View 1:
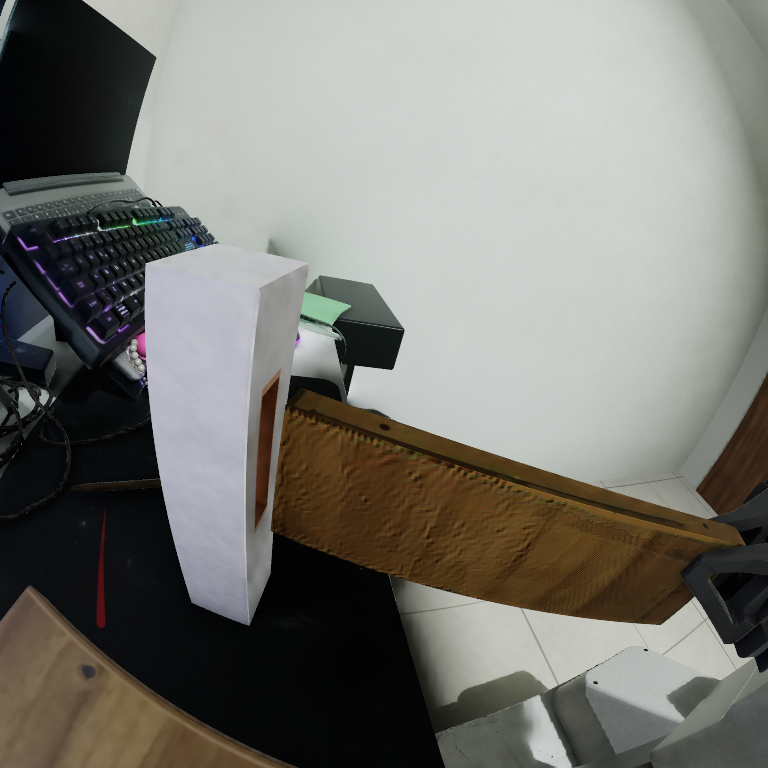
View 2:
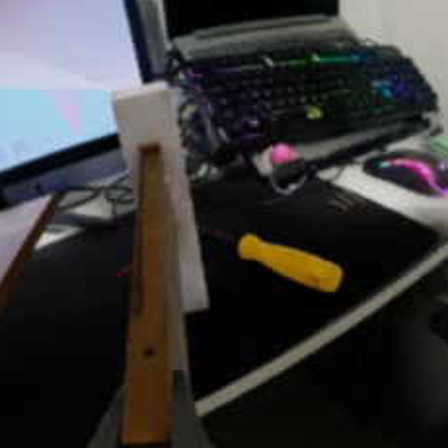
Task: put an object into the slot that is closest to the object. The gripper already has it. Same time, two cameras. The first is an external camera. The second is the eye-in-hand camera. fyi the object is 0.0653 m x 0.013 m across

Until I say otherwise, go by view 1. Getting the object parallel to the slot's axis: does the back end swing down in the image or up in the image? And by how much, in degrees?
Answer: 4° up
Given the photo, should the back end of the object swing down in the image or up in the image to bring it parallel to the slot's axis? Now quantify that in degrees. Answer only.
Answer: 4° up
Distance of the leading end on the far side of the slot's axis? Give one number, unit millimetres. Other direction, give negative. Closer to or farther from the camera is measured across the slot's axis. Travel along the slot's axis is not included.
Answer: 0.1
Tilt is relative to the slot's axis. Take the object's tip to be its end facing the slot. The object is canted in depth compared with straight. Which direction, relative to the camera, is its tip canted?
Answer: Away from the camera
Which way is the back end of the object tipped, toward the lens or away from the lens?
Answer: Toward the lens
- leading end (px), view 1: [282, 467]
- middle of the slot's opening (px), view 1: [264, 461]
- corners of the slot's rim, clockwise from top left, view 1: [279, 376], [267, 505], [254, 529], [262, 396]
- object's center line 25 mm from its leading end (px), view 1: [344, 491]
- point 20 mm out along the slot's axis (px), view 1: [314, 477]
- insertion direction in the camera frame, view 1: [-0.96, -0.28, -0.01]
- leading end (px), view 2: [159, 195]
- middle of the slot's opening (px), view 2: [158, 191]
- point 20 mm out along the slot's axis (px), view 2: [161, 202]
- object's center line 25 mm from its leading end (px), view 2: [160, 212]
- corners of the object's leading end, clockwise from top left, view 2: [141, 154], [160, 150], [176, 232], [159, 235]
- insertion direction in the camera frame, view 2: [-0.07, -0.51, 0.85]
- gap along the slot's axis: 7.5 mm
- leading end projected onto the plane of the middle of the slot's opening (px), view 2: [158, 191]
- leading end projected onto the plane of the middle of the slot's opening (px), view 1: [264, 461]
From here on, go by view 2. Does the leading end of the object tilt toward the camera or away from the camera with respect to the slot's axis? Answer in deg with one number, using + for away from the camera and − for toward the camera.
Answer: -1
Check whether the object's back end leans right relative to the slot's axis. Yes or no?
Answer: no
